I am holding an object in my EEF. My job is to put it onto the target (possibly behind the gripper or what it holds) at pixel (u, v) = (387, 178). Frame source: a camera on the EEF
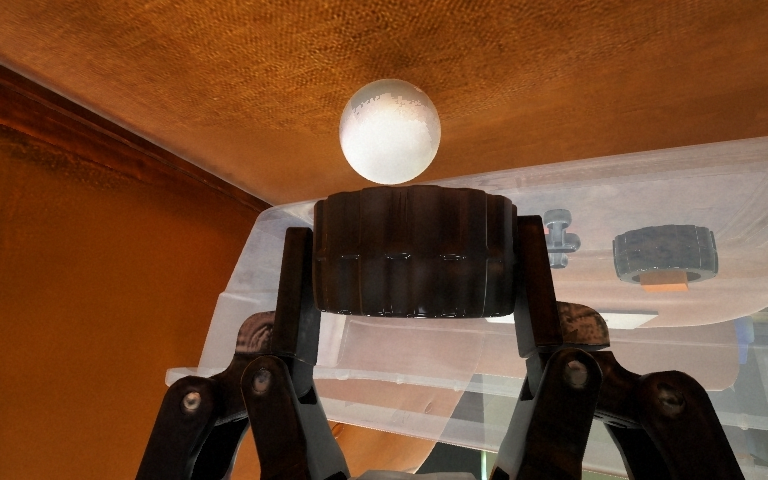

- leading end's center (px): (413, 209)
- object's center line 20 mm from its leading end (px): (412, 273)
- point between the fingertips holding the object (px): (410, 221)
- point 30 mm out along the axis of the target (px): (384, 261)
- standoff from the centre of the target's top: 15.3 mm
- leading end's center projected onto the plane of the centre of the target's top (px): (414, 165)
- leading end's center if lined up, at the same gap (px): (386, 219)
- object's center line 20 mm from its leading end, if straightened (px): (412, 272)

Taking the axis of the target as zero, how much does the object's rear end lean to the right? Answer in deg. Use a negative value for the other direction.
0.8

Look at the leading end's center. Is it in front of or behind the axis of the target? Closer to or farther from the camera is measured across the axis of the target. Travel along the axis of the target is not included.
in front

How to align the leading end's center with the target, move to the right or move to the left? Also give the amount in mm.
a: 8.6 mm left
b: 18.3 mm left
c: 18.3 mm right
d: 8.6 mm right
a

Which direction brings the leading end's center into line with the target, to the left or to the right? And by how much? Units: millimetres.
8.6 mm left

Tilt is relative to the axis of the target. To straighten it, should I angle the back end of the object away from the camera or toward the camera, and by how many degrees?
Toward the camera, 10.5 degrees

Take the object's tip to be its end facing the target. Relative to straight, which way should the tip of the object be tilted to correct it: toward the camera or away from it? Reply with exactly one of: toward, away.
away
